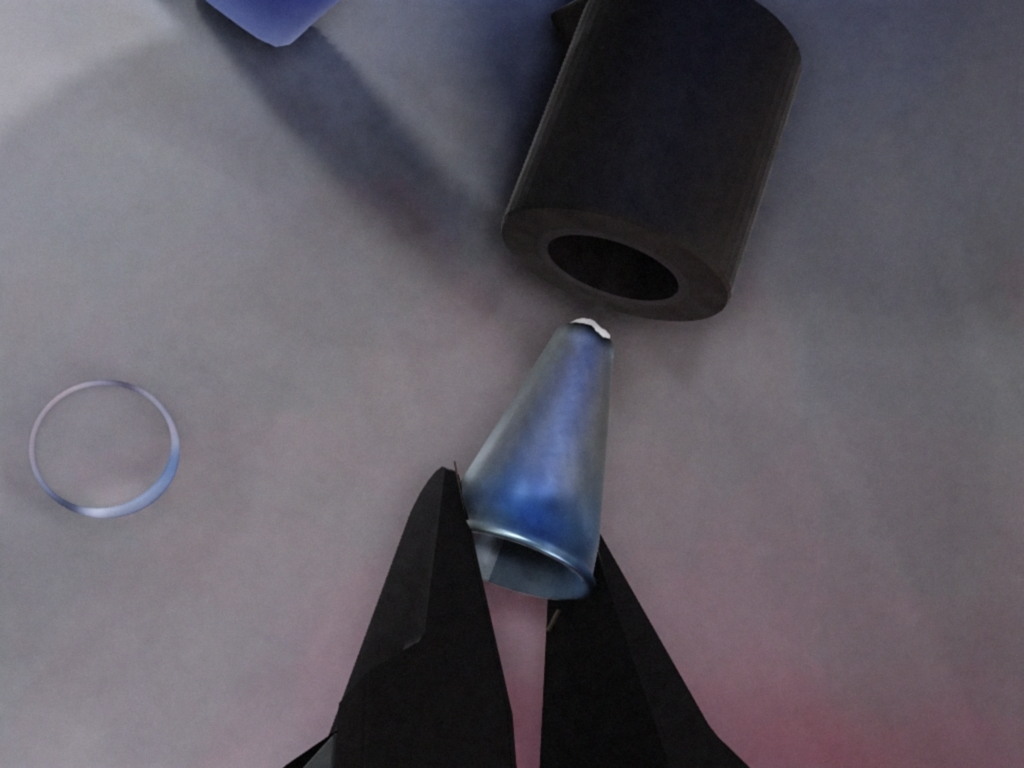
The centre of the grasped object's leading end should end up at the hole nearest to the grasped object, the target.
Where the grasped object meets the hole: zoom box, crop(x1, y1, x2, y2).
crop(240, 20, 840, 620)
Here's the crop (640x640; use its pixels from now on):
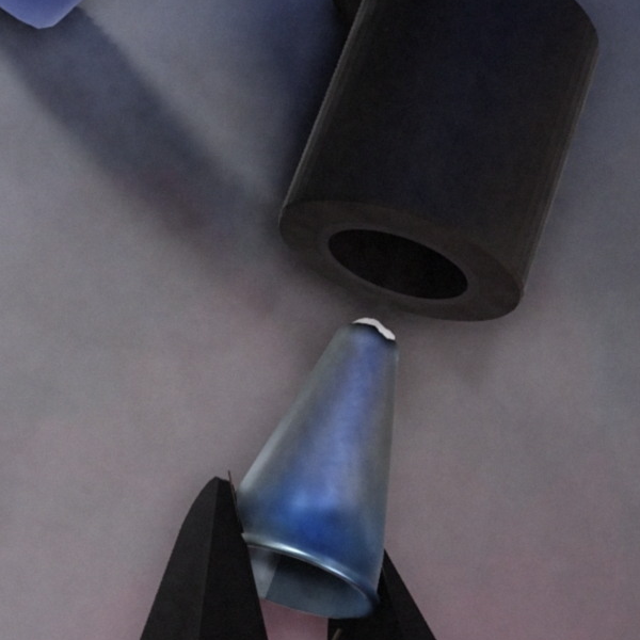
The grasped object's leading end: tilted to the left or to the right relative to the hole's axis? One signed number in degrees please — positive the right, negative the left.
-1
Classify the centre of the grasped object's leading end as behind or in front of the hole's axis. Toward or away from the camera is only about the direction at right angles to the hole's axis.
In front
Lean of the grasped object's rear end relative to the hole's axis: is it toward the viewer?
Yes
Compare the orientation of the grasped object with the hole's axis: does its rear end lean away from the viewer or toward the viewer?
Toward
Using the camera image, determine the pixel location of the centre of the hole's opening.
(397, 265)
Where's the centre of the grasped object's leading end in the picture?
(373, 327)
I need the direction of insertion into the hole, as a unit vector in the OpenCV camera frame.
[0.34, -0.91, 0.23]
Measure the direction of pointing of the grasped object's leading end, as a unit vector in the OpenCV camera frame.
[0.31, -0.84, 0.44]
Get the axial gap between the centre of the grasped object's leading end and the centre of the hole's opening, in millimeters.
10 mm
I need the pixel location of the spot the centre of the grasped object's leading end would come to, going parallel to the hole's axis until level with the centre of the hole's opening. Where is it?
(401, 247)
